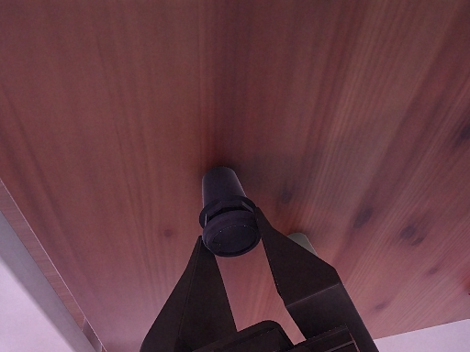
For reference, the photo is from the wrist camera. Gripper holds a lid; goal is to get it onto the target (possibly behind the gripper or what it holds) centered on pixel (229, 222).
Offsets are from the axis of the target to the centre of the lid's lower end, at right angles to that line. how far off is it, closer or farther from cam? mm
farther, 2.2 mm
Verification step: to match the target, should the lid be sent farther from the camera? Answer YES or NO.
NO
